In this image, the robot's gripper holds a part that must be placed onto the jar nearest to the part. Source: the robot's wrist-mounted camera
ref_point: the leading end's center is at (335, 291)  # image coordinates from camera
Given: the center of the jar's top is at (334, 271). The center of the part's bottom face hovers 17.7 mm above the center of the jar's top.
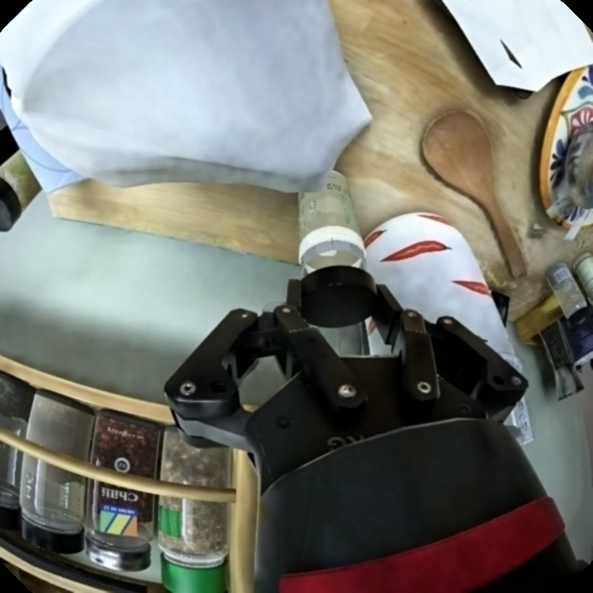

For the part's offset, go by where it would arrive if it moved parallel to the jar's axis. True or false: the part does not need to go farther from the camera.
False
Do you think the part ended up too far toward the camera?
Yes
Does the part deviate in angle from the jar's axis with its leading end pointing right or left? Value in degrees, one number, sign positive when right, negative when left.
-1
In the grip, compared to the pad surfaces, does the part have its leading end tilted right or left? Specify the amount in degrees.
1 degree left
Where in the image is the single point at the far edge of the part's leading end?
(338, 312)
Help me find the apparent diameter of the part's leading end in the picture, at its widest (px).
80
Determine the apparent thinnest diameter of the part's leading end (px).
47
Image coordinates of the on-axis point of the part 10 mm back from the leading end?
(337, 304)
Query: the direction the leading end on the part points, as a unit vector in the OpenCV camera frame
[-0.01, -0.82, 0.57]
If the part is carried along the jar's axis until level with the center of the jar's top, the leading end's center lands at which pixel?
(333, 269)
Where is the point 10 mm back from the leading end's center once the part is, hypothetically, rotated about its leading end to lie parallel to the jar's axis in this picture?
(337, 304)
